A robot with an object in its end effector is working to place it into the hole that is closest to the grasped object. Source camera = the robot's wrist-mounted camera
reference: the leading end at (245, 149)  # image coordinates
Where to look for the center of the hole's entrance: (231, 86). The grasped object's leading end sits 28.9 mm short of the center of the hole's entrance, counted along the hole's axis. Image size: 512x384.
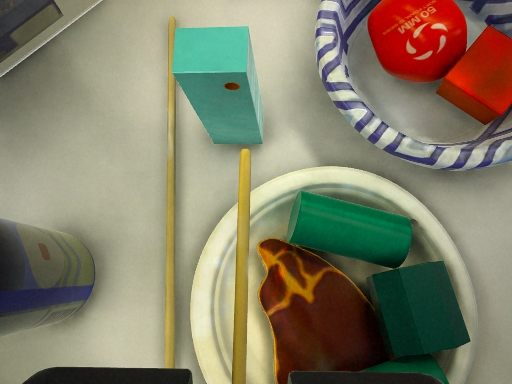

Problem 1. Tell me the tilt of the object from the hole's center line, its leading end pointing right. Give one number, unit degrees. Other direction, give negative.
-0.7
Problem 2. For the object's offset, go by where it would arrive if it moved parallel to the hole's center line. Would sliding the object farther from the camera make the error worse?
No
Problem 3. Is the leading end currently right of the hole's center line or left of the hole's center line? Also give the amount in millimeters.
Right, 7.0 mm
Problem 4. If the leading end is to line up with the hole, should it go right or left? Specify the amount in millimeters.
Left, 7.0 mm
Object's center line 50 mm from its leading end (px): (241, 276)
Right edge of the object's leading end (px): (251, 150)
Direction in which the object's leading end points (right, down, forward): [0.02, -0.97, 0.23]
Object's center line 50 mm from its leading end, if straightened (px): (240, 276)
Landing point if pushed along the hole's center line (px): (248, 84)
